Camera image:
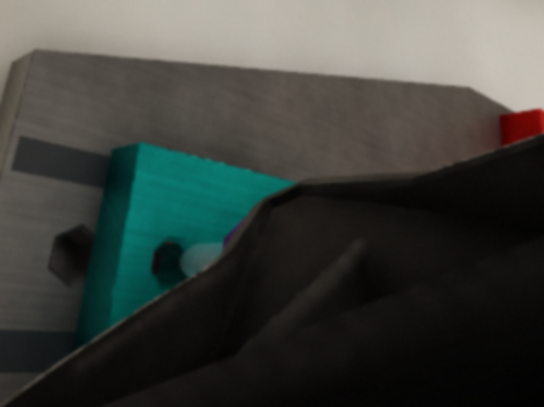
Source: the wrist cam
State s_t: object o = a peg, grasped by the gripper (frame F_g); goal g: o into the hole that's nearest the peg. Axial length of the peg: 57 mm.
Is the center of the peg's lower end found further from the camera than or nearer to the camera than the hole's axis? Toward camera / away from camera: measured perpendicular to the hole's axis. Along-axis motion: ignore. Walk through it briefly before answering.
Leading end at (188, 261), hole at (172, 262)
Gap along the axis ≈ 3.9 mm
Pushed straight in, it lands at (178, 261)
Its miss has a component of 6.5 px further from the camera
Scale that way ≈ 3.54 px/mm
Offset = 6.5 / 3.54 = 1.8 mm
Answer: further
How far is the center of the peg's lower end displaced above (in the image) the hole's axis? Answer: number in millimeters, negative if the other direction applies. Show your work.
Leading end at (188, 261), hole at (172, 262)
Gap along the axis ≈ 3.9 mm
Pushed straight in, it lands at (178, 261)
Its miss has a component of 0.6 px toward the top of the picture
Scale that way ≈ 4.52 px/mm
Offset = 0.6 / 4.52 = 0.1 mm
Answer: 0.1
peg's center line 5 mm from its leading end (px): (201, 262)
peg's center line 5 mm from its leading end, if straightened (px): (201, 262)
